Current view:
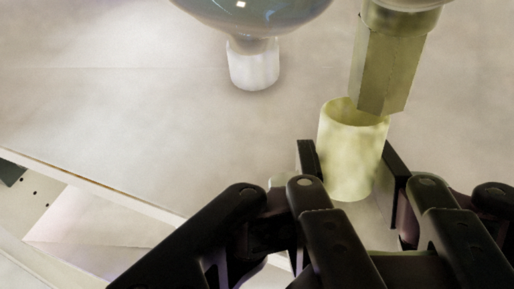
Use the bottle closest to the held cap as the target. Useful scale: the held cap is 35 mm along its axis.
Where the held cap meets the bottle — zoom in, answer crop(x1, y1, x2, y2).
crop(240, 30, 440, 230)
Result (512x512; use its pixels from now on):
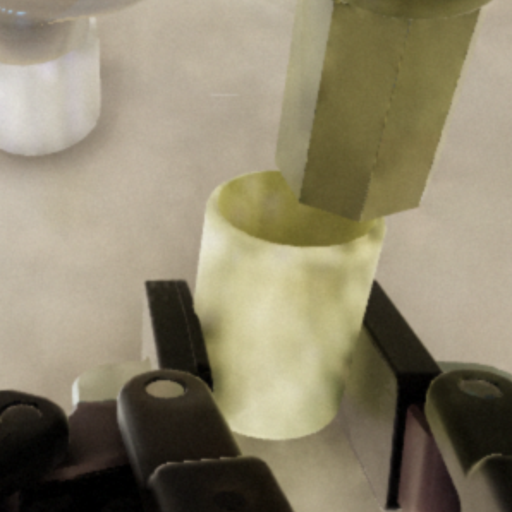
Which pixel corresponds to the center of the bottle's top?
(354, 165)
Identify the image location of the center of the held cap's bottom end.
(295, 206)
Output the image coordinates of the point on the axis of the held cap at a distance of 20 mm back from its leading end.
(277, 320)
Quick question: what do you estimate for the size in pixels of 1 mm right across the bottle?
7.8
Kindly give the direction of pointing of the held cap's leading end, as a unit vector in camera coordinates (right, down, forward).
[-0.01, -0.82, -0.57]
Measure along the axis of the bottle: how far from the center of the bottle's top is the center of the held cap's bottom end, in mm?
9 mm
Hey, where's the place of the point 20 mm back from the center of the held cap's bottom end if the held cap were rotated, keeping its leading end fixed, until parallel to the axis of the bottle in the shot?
(280, 294)
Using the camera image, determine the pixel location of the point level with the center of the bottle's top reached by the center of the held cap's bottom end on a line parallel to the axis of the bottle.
(303, 160)
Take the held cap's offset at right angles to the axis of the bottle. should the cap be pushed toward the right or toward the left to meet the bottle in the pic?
toward the right
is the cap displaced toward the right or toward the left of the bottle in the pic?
toward the left
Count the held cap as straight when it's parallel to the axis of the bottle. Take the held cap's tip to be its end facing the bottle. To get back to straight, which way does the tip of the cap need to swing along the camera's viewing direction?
Toward the camera
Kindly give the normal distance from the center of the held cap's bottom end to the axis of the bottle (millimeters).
7
